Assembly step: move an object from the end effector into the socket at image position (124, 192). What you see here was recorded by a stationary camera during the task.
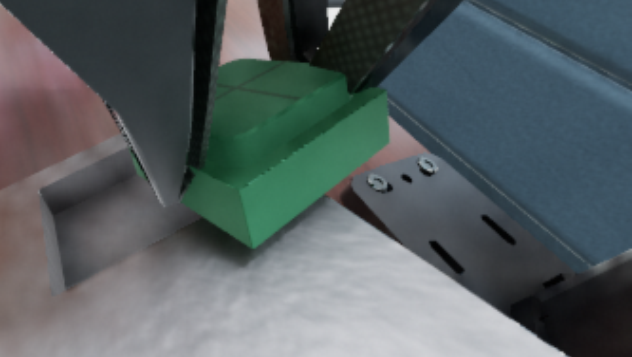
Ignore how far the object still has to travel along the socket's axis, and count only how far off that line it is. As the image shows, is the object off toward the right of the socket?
Yes
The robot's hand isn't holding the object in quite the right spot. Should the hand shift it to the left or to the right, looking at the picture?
It should shift it to the left.
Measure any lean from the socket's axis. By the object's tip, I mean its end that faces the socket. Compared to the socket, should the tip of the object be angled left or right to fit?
Right.
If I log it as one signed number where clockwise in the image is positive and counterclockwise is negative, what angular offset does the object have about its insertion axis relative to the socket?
-13°
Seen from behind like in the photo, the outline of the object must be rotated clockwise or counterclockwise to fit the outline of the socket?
clockwise
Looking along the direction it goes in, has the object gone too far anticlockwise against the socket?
Yes
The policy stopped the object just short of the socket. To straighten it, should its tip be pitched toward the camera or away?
Its tip should be pitched away from the camera.
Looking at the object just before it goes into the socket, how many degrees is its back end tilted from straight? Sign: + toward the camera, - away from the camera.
-3°
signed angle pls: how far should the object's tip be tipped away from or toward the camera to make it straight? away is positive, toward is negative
+3°
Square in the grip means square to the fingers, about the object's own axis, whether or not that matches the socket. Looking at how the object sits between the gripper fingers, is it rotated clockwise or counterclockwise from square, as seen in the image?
Counterclockwise
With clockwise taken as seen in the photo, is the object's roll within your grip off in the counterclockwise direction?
Yes
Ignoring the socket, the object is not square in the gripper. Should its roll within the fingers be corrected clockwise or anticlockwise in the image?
Clockwise
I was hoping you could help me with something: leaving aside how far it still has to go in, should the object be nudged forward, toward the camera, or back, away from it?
back
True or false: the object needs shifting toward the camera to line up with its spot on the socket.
False
